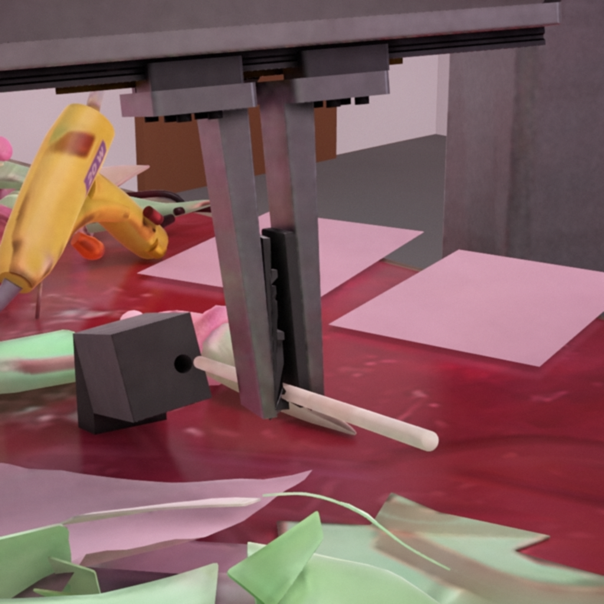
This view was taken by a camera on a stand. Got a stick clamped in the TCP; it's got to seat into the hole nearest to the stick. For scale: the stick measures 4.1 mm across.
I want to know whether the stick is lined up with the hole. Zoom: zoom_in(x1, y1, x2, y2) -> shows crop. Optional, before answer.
zoom_in(150, 300, 250, 400)
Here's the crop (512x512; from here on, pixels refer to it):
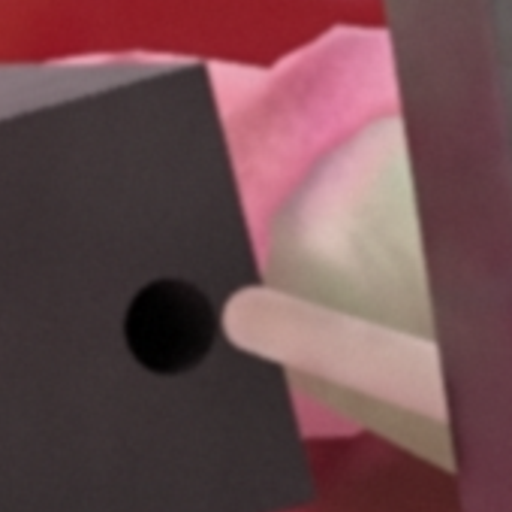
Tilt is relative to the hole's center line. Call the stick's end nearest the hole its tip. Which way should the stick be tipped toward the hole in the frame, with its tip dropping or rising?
dropping
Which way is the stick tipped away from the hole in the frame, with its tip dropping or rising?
rising
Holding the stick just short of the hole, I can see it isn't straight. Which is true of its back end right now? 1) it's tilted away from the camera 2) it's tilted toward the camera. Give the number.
2
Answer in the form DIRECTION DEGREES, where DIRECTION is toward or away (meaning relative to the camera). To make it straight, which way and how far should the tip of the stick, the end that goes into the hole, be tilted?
toward 4.7
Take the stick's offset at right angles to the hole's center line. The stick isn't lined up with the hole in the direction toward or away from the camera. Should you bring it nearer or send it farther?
Farther
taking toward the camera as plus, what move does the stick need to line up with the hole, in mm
-2 mm
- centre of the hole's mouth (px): (170, 326)
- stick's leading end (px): (252, 318)
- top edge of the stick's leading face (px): (256, 286)
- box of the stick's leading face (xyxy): [221, 286, 283, 350]
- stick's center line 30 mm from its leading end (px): (383, 363)
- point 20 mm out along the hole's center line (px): (273, 335)
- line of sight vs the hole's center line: 20.0°
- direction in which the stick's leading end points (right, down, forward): [-0.35, -0.05, 0.94]
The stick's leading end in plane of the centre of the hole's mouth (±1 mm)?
no
